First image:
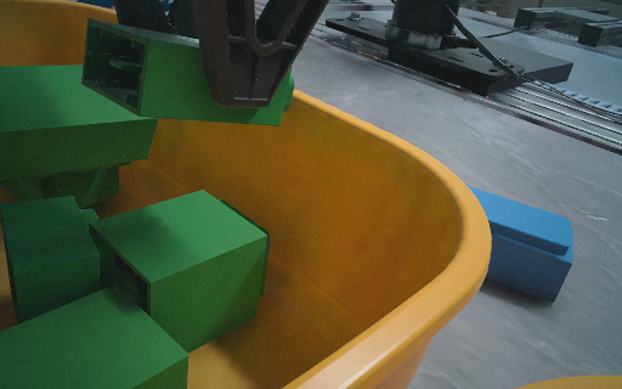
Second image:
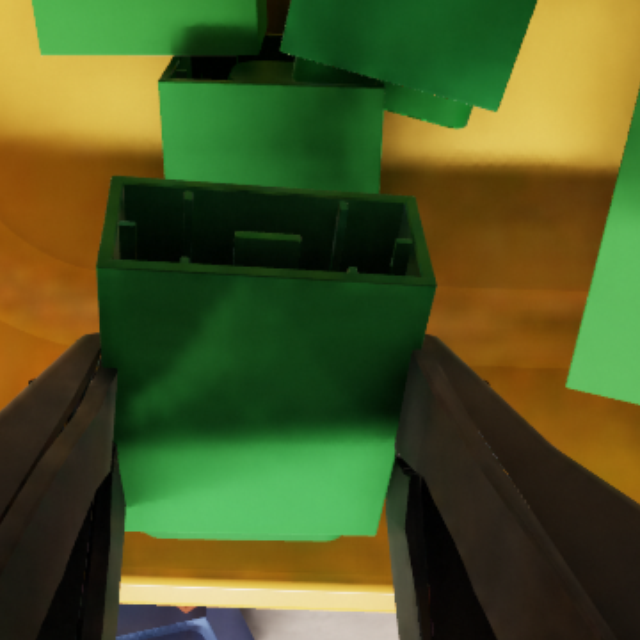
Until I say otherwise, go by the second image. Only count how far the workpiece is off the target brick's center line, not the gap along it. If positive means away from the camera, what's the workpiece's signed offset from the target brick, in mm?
-1 mm
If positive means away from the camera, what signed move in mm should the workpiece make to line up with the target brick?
+1 mm
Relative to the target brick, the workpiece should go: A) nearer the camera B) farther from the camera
B
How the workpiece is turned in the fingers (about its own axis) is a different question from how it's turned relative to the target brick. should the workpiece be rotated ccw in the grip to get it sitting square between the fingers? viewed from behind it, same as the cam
yes
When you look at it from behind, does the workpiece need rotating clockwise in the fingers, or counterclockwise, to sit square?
counterclockwise
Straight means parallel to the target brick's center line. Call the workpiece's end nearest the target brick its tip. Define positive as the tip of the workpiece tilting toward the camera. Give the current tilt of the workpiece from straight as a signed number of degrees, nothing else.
10
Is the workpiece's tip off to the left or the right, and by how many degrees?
The left, 7°
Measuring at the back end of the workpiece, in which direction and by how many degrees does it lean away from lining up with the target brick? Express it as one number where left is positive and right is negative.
-7°
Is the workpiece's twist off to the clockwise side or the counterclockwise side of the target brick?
clockwise
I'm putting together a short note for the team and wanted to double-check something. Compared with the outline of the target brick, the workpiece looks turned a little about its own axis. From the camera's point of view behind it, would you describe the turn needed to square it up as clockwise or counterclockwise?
Counterclockwise
